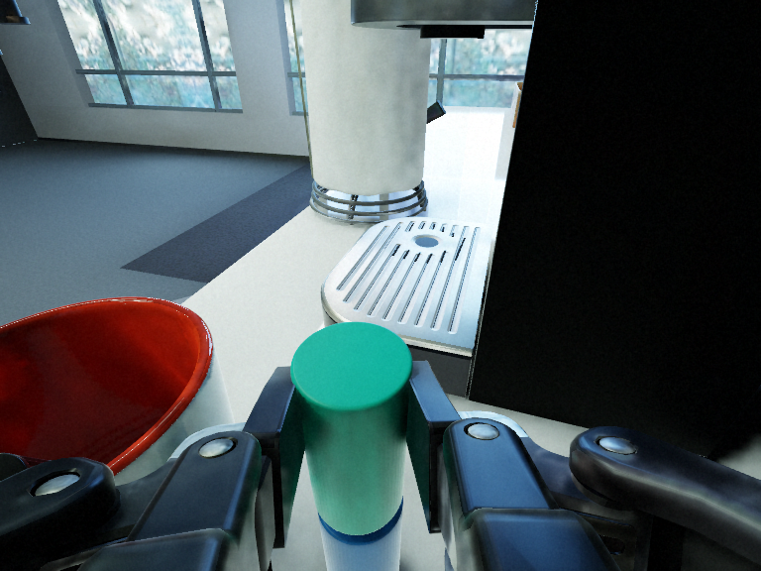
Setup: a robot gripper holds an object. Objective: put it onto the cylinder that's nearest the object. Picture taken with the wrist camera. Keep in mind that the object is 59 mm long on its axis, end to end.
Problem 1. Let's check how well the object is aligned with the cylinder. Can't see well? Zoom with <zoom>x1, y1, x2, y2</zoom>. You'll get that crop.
<zoom>190, 280, 480, 570</zoom>
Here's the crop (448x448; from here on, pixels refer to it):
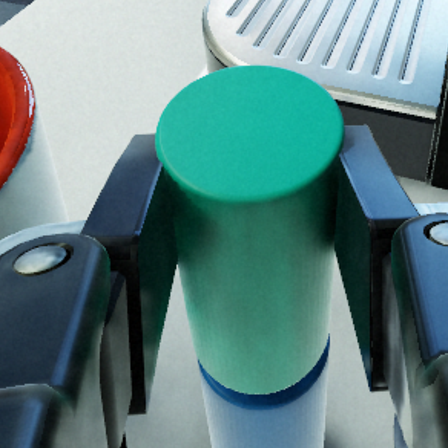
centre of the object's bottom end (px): [260, 319]
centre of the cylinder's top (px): [263, 333]
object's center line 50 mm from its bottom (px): [252, 161]
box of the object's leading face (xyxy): [191, 257, 329, 395]
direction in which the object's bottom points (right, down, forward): [-0.01, 0.82, 0.57]

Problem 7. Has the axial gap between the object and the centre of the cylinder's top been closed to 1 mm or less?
no
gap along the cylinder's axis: 7 mm
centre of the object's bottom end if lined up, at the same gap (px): [262, 316]
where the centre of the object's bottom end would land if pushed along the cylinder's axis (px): [261, 337]

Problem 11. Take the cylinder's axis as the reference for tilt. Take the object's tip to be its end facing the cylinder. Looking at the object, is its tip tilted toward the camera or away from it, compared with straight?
away

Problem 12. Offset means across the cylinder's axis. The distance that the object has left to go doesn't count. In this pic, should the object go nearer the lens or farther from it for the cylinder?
Farther

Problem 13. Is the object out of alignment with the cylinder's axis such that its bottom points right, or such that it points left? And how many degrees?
0°
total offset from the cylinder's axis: 1 mm
